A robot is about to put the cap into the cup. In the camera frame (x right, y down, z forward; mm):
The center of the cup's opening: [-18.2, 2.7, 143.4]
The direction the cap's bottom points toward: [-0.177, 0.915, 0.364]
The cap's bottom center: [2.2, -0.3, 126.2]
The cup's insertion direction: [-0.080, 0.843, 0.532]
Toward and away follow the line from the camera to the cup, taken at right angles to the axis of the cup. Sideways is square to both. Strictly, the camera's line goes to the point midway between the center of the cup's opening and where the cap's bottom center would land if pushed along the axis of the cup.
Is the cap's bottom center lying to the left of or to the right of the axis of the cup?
Right
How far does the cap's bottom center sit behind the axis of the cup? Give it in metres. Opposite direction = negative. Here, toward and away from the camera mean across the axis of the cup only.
-0.013
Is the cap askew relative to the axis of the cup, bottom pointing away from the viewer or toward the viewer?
Toward
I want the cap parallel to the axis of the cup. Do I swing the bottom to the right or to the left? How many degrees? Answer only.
Right, 6 degrees
